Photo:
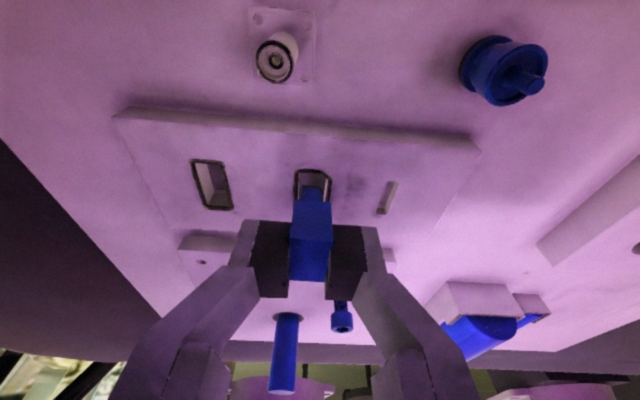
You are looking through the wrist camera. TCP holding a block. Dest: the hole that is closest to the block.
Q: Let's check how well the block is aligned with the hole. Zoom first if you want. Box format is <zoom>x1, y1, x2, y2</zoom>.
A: <zoom>230, 120, 370, 260</zoom>
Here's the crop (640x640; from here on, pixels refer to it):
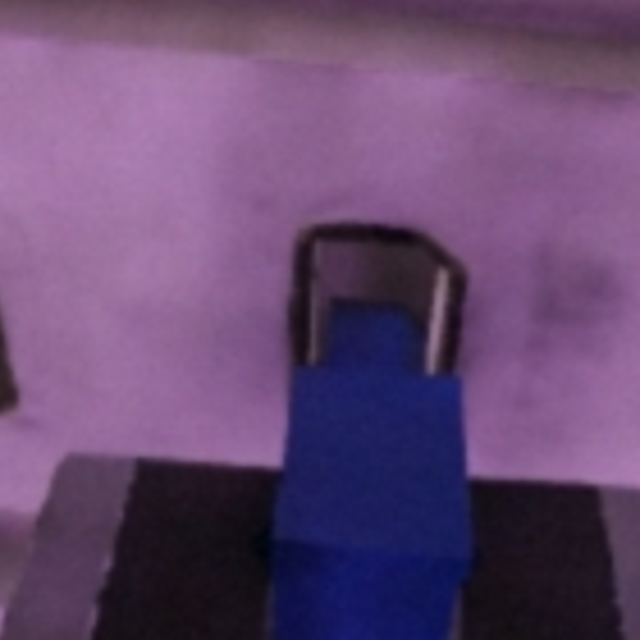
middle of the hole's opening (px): [374, 342]
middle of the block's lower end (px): [371, 377]
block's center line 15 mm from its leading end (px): [364, 518]
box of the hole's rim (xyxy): [307, 240, 447, 428]
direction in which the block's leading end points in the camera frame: [0.00, -0.67, 0.74]
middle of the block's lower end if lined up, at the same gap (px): [373, 361]
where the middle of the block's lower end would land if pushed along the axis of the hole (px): [372, 358]
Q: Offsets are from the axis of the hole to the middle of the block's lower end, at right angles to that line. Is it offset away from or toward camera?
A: Away
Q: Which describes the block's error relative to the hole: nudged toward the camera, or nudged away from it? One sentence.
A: It's nudged away from the camera.
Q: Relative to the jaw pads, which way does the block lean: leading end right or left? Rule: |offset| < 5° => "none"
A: none
